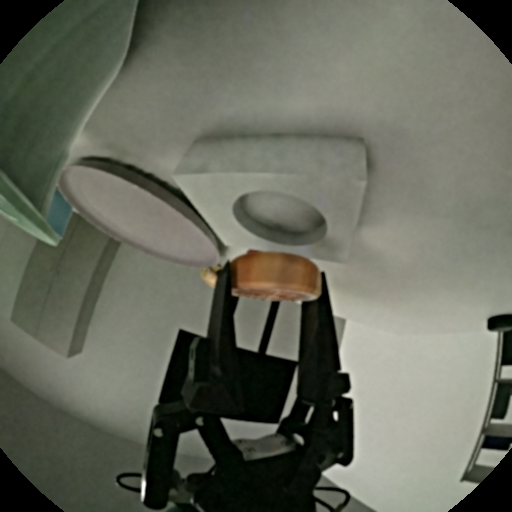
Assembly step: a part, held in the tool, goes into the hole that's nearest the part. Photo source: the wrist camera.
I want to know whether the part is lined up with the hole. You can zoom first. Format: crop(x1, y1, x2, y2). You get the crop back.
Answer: crop(190, 120, 400, 330)
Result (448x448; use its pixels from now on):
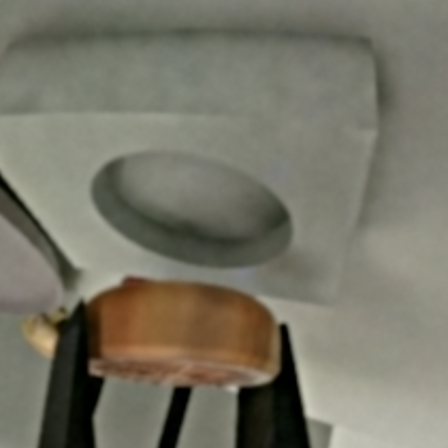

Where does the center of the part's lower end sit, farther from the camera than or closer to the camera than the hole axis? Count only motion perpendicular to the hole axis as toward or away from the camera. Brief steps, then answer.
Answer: Leading end at (180, 304), hole at (189, 219)
Gap along the axis ≈ 23.2 mm
Pushed straight in, it lands at (198, 234)
Its miss has a component of 12.1 px farther from the camera
Scale that way ≈ 1.68 px/mm
Offset = 12.1 / 1.68 = 7.2 mm
Answer: Farther

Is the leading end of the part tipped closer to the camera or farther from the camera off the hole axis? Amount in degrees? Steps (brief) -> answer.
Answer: If it were straight, the part would be seen about 70° from end-on
It's seen about 74° from end-on
Its back end leans 74 - 70 = 4° farther from the camera, so its leading end points closer to the camera
Answer: 4° closer

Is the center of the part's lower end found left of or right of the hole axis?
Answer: Right

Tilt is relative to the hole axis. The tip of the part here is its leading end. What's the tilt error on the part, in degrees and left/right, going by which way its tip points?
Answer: 11° left

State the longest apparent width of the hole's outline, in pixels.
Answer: 209

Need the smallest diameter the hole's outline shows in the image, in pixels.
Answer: 108

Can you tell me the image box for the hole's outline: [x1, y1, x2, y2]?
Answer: [90, 150, 293, 268]

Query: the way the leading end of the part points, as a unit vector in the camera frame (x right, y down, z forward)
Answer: [0.08, -0.95, 0.30]
